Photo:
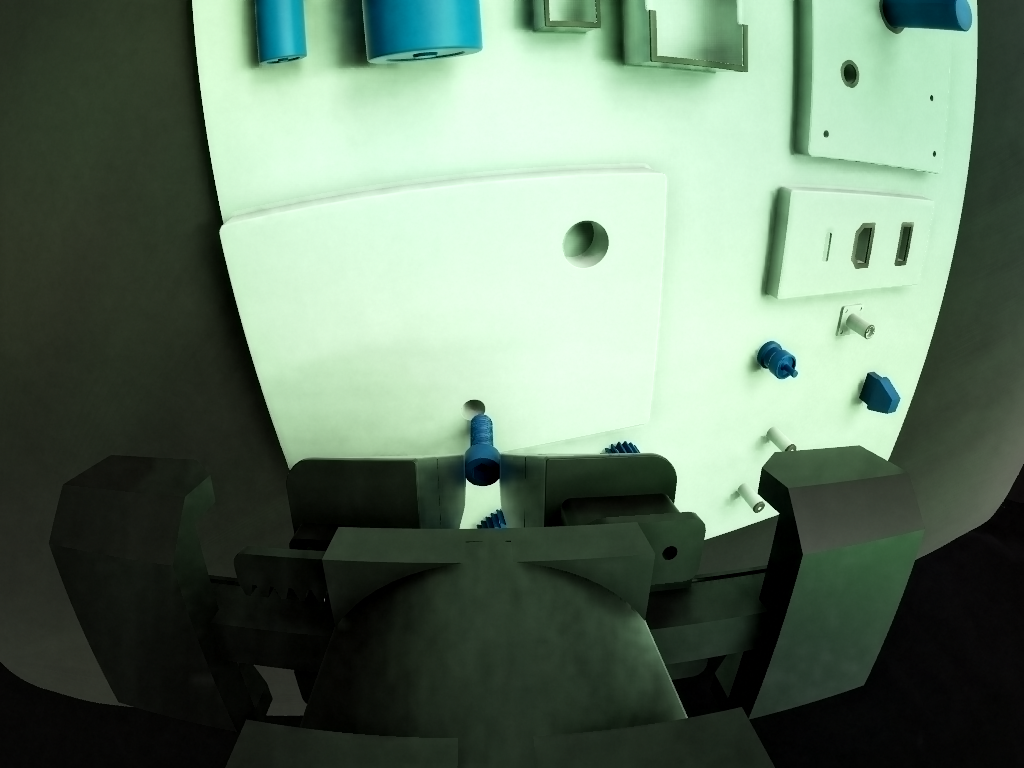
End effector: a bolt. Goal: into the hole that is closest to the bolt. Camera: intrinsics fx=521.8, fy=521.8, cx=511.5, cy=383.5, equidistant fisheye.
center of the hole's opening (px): [473, 410]
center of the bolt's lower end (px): [481, 423]
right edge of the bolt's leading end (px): [492, 420]
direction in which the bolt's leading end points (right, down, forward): [-0.06, -0.51, 0.86]
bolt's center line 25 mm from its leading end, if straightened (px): [495, 464]
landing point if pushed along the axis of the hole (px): [480, 419]
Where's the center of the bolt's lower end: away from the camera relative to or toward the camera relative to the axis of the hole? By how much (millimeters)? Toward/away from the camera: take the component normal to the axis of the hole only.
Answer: away, 5.0 mm
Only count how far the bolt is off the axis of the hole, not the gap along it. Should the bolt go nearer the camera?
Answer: Yes
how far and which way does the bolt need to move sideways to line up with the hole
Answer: 1.5 mm left
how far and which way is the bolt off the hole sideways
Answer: 1.5 mm right
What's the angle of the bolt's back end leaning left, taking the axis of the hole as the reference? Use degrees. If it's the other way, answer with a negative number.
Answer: +10
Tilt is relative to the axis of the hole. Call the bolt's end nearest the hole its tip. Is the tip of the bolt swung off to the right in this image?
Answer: Yes.
